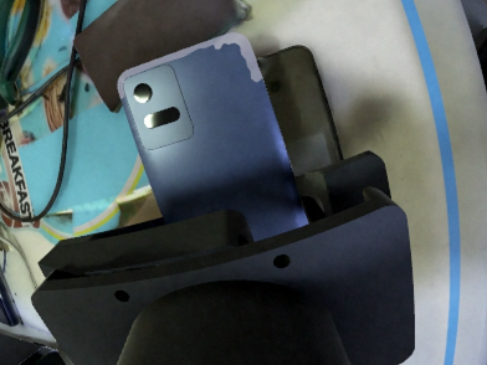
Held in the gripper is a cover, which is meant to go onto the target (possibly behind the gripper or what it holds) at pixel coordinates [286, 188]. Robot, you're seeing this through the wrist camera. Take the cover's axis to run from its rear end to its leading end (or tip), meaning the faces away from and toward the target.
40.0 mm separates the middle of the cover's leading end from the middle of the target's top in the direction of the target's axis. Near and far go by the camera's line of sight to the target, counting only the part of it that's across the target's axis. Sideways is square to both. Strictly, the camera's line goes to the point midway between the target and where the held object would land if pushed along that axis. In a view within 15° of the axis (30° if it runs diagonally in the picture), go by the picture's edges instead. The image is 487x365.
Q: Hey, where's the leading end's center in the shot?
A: [228, 202]

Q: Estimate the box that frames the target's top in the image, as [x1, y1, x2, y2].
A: [190, 38, 372, 309]

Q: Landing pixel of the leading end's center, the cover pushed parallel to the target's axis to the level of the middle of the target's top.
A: [243, 184]

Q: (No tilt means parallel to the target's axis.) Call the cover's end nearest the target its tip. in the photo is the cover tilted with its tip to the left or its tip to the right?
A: left

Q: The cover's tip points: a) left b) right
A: a

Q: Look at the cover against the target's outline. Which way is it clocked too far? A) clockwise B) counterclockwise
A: B

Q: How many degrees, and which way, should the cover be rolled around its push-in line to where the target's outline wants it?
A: 2° clockwise.

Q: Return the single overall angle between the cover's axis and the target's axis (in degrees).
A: 12
